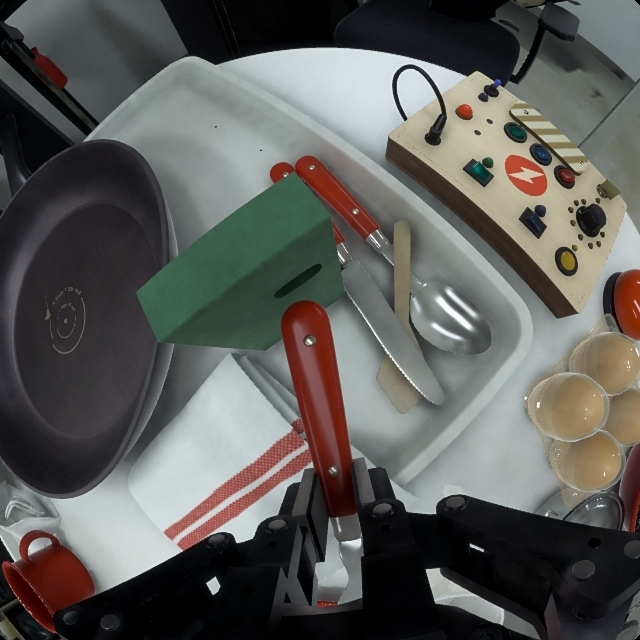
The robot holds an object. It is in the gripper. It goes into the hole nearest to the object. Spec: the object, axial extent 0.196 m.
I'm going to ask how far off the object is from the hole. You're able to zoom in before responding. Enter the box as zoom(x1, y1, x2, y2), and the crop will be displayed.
zoom(200, 230, 450, 480)
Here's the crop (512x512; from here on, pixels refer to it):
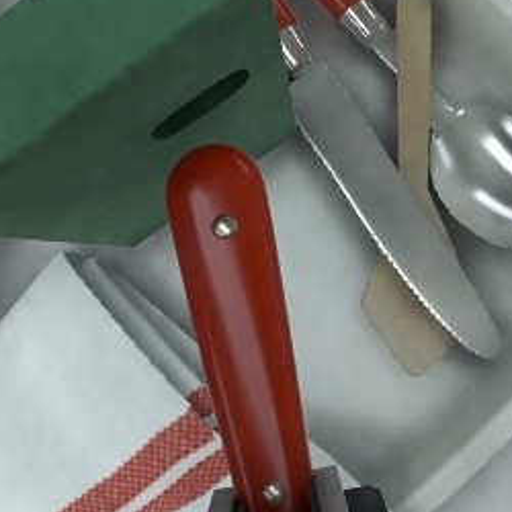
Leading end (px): [206, 146]
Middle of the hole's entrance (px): [201, 105]
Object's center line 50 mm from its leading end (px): [257, 402]
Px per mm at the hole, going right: 5.1
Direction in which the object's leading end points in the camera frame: [-0.20, -0.96, 0.19]
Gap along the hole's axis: 7 mm
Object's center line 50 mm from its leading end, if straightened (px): [354, 361]
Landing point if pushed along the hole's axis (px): [187, 118]
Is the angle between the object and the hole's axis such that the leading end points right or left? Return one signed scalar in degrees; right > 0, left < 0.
23
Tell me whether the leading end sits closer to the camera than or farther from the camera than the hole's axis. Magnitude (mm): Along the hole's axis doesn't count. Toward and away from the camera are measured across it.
Farther, 2 mm
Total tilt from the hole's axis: 23°
